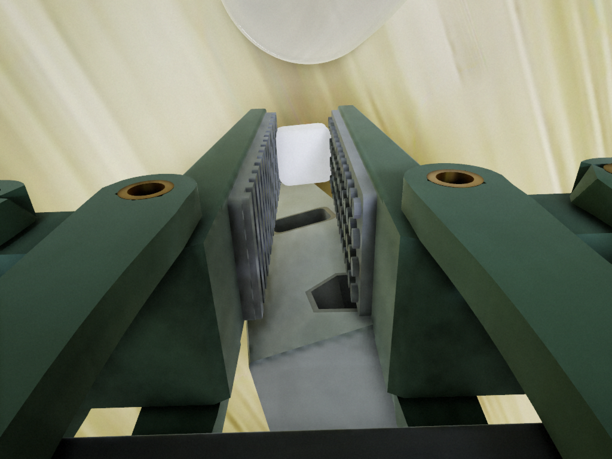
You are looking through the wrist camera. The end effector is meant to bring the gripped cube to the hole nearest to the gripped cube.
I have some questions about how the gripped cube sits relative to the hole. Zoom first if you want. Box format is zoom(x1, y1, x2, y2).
zoom(220, 110, 390, 280)
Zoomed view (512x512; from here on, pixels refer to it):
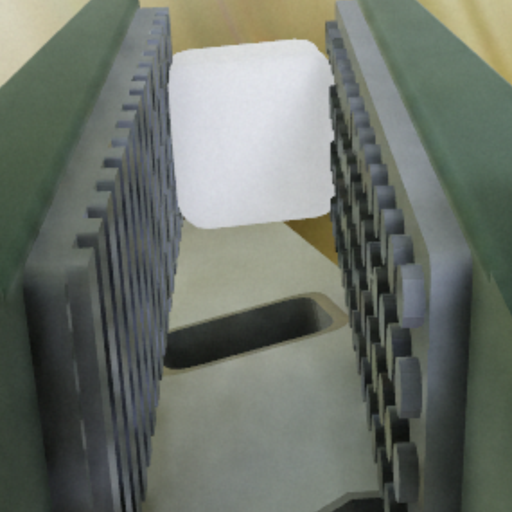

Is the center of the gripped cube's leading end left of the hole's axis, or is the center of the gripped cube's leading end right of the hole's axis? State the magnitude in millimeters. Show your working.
Leading end at (258, 211), hole at (241, 331)
Gap along the axis ≈ 12.6 mm
Pushed straight in, it lands at (284, 326)
Its miss has a component of 42.9 px right
Scale that way ≈ 9.37 px/mm
Offset = 42.9 / 9.37 = 4.6 mm
Answer: right, 4.6 mm

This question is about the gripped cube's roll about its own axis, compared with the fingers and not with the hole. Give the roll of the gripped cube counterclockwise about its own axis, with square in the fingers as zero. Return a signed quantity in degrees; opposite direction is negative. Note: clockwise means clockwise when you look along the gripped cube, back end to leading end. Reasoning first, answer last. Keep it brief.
Across its leading end, its midline runs from (181, 219) to (333, 203)
Square in the fingers, that would run from (181, 217) to (334, 205)
So it's rolled about 6° counterclockwise
Answer: 6

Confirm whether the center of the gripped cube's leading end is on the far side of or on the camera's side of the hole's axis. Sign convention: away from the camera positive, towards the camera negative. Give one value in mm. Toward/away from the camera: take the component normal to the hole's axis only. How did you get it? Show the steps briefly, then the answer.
Leading end at (258, 211), hole at (241, 331)
Gap along the axis ≈ 12.6 mm
Pushed straight in, it lands at (284, 326)
Its miss has a component of 5.3 px towards the camera
Scale that way ≈ 2.65 px/mm
Offset = 5.3 / 2.65 = 2.0 mm
Answer: -2.0

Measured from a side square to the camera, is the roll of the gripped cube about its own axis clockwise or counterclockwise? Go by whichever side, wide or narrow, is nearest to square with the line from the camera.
counterclockwise

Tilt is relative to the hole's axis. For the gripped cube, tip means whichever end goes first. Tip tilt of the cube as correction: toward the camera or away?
As correction, the tip should be tilted 6° toward the camera.

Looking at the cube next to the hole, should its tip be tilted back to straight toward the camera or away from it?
Its tip should be tilted back toward the camera.

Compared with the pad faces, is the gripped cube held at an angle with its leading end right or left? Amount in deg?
right, 3°

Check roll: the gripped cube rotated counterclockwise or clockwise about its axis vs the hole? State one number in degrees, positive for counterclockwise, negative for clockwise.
-5

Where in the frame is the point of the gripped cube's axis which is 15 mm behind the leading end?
(245, 62)

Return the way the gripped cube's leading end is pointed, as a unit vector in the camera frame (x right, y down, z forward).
[0.08, 0.91, 0.41]

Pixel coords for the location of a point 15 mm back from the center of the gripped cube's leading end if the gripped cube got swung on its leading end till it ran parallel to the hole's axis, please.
(224, 64)
